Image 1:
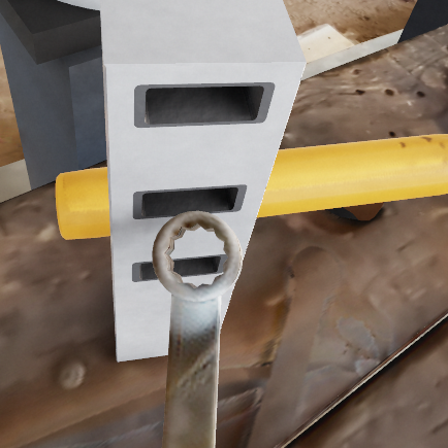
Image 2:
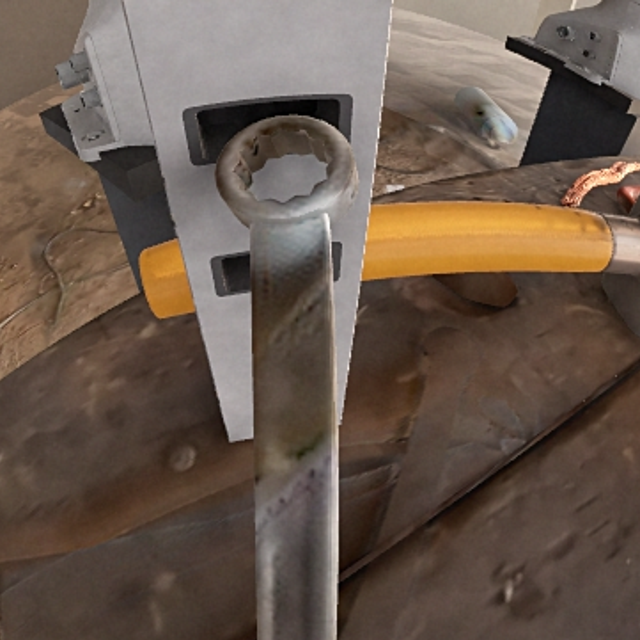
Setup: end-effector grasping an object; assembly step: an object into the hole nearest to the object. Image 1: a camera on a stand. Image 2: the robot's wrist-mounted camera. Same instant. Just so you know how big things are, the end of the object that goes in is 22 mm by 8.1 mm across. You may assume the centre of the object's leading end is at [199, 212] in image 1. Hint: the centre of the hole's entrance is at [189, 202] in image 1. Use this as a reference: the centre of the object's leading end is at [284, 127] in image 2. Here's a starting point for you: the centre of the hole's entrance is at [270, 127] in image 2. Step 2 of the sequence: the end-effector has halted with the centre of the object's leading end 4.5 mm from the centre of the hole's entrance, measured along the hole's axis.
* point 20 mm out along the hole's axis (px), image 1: [200, 271]
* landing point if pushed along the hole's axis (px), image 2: [280, 118]
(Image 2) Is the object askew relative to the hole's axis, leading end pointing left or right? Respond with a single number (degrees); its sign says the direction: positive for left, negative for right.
-17
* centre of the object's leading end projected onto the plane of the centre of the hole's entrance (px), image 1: [197, 198]
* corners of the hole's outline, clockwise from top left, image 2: [195, 111], [340, 98], [337, 147], [203, 160]
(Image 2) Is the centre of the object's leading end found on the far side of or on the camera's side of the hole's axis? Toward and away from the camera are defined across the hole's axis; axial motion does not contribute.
camera's side
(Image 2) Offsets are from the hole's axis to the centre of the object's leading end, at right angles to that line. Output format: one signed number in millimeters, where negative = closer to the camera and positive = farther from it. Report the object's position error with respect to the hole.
-1
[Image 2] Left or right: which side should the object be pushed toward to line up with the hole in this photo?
left
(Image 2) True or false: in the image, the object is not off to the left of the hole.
True
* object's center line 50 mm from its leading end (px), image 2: [285, 402]
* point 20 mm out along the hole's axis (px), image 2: [290, 174]
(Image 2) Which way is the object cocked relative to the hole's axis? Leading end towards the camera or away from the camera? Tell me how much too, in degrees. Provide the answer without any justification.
towards, 23°
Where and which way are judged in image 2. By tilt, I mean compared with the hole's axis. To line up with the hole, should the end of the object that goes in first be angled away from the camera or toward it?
away
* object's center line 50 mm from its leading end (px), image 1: [183, 425]
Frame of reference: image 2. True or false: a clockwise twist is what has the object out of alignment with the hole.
False
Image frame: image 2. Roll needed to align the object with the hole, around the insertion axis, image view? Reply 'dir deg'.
cw 15
